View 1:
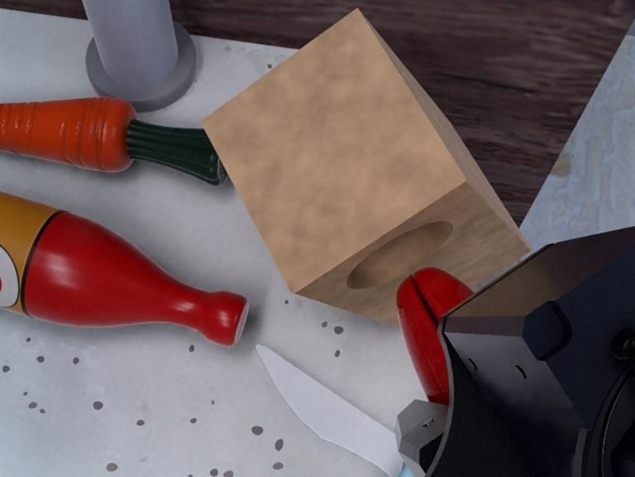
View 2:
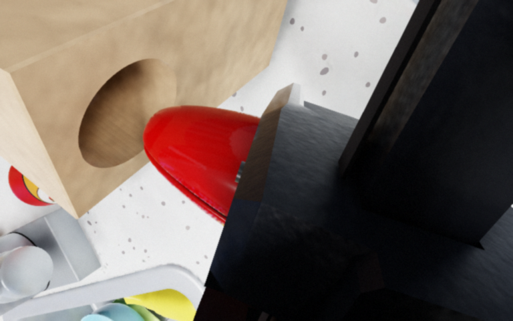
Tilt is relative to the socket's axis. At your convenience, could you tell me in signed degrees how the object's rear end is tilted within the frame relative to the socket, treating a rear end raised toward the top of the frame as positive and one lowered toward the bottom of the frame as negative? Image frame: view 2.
+10°
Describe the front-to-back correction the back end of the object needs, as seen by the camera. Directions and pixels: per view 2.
Leaning toward the camera
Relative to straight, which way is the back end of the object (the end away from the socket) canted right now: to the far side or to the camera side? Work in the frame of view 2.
Far side
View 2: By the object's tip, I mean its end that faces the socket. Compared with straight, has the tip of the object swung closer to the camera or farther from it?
closer
